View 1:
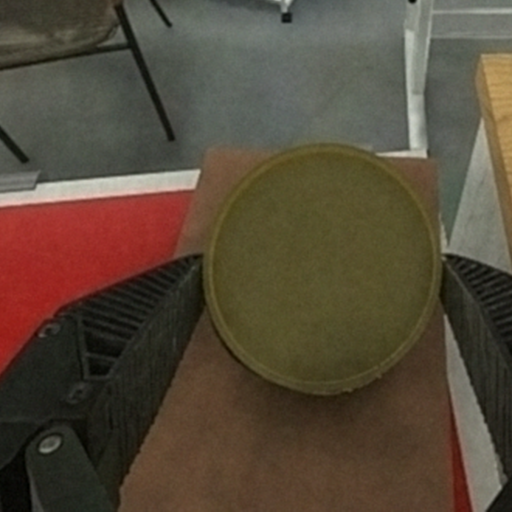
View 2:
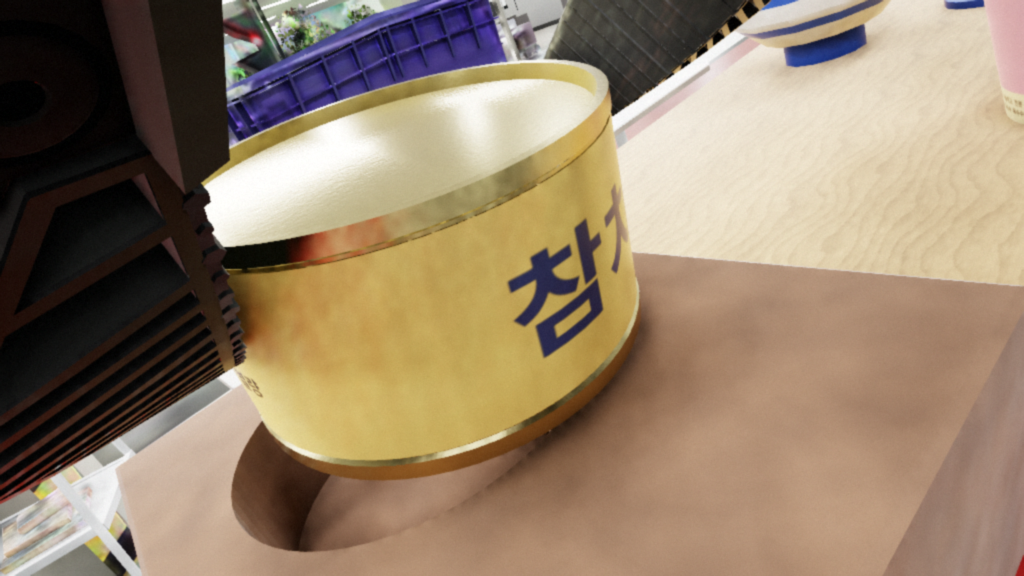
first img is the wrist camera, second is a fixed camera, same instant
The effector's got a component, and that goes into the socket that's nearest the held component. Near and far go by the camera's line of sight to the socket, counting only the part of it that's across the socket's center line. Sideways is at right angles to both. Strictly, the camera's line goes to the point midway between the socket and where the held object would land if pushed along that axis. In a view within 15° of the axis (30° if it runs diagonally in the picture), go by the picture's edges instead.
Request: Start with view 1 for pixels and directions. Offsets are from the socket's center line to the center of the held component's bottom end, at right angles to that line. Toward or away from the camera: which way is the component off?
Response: Toward the camera

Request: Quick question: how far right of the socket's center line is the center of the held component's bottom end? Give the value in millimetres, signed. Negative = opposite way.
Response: 9.1

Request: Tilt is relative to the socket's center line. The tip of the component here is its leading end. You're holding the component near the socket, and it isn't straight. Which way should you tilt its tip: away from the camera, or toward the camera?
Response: toward

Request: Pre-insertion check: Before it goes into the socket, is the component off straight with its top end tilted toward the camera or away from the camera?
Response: Its top end is tilted 10° toward the camera.
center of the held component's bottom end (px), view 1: [327, 278]
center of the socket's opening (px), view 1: [302, 273]
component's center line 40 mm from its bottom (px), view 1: [322, 251]
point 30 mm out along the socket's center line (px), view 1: [293, 240]
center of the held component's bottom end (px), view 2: [449, 326]
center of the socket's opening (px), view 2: [412, 385]
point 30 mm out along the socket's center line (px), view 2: [339, 255]
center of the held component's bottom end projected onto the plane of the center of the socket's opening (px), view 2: [464, 356]
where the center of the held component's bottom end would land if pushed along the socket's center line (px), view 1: [328, 285]
